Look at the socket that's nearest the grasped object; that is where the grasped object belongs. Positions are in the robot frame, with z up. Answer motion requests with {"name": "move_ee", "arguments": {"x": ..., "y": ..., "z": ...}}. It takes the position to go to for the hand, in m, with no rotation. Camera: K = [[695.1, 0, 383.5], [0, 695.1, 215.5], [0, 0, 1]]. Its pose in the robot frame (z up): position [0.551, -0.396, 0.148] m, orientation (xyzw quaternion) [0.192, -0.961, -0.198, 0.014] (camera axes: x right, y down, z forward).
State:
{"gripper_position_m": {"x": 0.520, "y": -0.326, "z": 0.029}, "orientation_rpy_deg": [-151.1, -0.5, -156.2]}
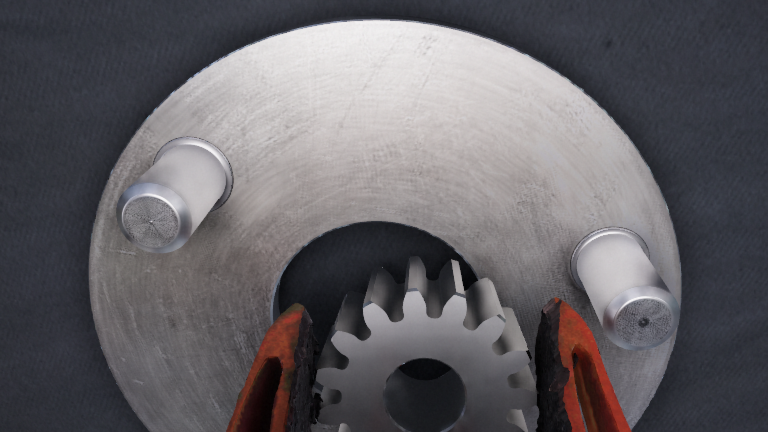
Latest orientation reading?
[-151.1, -0.5, -156.2]

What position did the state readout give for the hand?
{"x": 0.520, "y": -0.326, "z": 0.029}

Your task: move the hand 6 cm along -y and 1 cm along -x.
{"name": "move_ee", "arguments": {"x": 0.510, "y": -0.386, "z": 0.029}}
